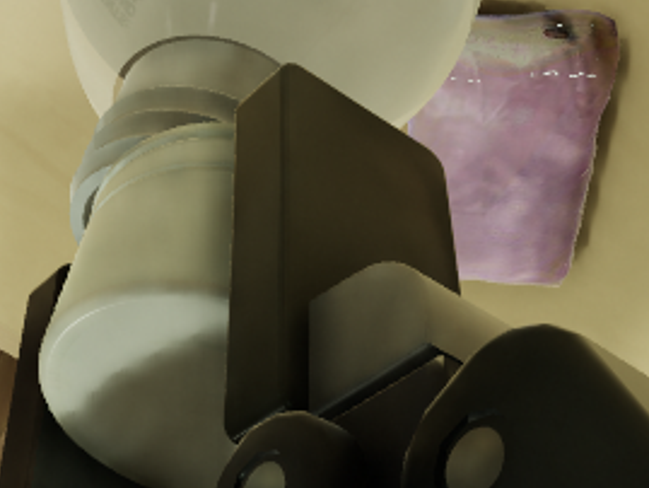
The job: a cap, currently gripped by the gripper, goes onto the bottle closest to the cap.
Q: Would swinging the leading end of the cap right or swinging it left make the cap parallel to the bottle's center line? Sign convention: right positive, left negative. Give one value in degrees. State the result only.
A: 1
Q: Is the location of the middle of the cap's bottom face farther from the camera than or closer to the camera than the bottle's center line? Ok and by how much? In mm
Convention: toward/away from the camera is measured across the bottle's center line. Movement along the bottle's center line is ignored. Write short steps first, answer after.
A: Leading end at x=240, y=243, bottle at x=173, y=239
Gap along the axis ≈ 4.9 mm
Pushed straight on, it lands at x=250, y=210
Its miss has a component of 51.0 px closer to the camera
Scale that way ≈ 5.9 px/mm
Offset = 51.0 / 5.9 = 8.6 mm
Answer: 8.6 mm closer
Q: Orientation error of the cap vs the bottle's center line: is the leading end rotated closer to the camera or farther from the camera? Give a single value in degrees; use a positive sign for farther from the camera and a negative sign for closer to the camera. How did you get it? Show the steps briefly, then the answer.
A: If it were straight, the cap would be seen about 49° from end-on
It's seen about 43° from end-on
Its back end leans 49 - 43 = 6° closer to the camera, so its leading end points farther from the camera
Answer: 6
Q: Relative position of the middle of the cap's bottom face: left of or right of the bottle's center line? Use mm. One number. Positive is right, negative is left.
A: 7.2
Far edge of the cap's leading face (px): x=206, y=339
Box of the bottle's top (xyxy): [68, 159, 281, 310]
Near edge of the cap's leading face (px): x=279, y=128
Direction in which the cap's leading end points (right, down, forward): [0.23, -0.60, 0.76]
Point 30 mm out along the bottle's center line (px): x=97, y=459
